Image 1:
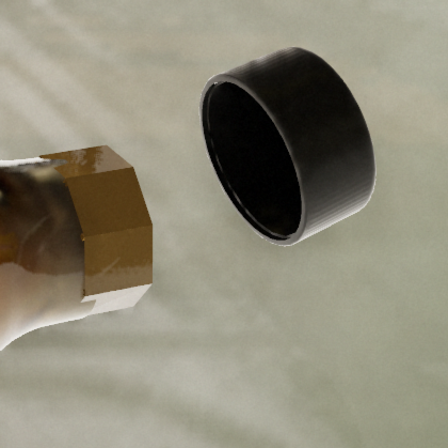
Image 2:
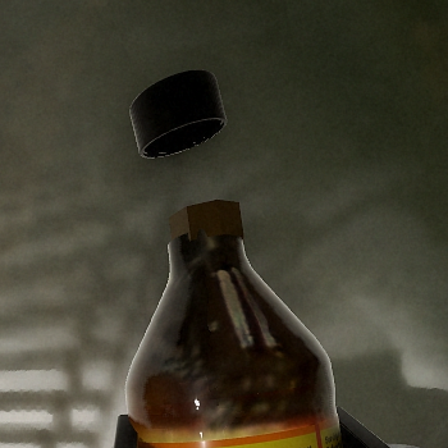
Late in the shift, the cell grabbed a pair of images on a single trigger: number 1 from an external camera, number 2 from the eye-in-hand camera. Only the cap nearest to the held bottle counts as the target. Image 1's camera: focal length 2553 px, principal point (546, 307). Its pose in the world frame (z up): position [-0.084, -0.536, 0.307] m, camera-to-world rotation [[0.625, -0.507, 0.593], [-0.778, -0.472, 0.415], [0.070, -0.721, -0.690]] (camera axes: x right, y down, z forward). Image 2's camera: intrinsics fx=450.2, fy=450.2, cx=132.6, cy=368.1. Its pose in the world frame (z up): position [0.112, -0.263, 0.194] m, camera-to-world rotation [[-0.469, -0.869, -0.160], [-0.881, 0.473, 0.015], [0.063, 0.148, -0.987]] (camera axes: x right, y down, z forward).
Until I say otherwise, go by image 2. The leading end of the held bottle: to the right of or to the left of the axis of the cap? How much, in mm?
0.7 mm right

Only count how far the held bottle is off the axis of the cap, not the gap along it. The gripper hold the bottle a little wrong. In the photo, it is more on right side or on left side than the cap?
Right side

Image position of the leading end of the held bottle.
(204, 214)

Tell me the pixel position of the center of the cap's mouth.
(182, 138)

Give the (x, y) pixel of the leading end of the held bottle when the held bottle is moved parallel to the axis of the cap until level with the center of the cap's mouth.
(184, 138)

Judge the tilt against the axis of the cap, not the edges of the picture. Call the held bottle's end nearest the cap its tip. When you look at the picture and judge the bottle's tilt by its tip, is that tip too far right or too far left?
The tip is too far right.

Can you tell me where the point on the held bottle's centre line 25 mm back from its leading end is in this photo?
(214, 284)

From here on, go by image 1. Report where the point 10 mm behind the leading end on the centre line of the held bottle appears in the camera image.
(62, 235)

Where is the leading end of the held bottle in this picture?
(121, 225)

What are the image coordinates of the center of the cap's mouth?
(252, 162)

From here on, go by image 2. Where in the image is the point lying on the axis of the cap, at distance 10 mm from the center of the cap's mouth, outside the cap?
(190, 168)

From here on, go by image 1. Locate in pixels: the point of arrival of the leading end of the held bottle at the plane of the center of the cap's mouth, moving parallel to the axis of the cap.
(255, 165)

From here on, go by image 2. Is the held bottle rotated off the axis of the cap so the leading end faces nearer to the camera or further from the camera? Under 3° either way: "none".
further

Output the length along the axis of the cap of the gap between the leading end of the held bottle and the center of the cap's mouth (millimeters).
25.9

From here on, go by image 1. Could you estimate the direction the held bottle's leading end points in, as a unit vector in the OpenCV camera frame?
[0.83, -0.17, 0.53]

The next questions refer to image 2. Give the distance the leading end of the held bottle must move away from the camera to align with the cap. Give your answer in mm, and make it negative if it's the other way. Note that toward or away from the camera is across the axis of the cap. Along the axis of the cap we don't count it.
-0.4

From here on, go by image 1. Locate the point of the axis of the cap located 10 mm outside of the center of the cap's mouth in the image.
(201, 184)
